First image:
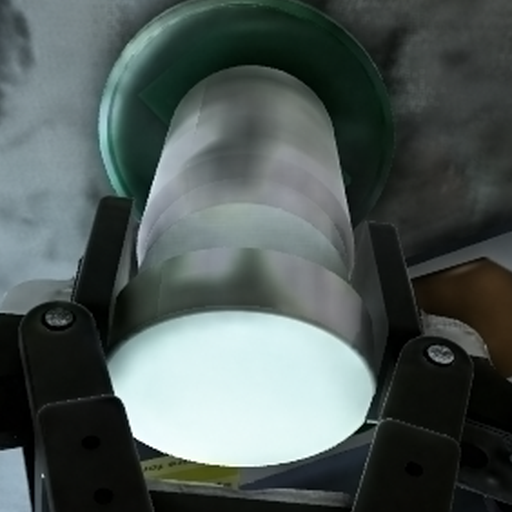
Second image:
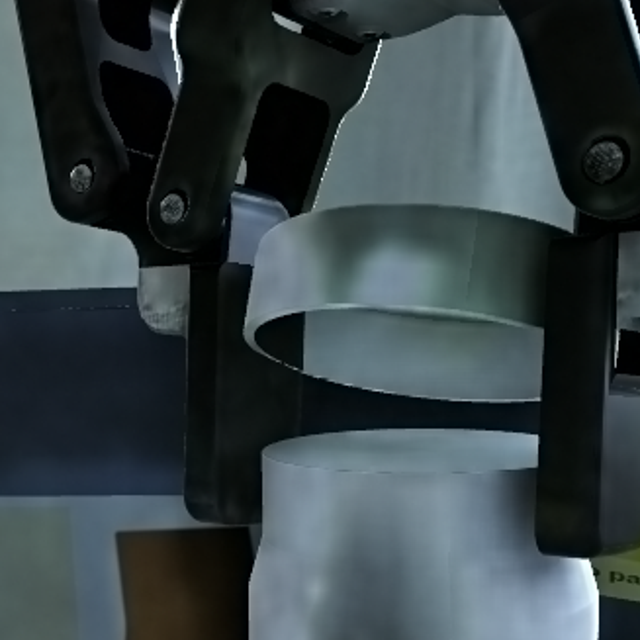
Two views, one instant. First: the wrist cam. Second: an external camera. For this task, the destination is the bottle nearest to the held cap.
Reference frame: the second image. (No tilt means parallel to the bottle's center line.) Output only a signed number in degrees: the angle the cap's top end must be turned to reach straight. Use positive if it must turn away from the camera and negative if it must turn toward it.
-19
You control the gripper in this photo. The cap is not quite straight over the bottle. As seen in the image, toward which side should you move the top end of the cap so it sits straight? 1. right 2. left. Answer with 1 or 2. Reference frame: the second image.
2
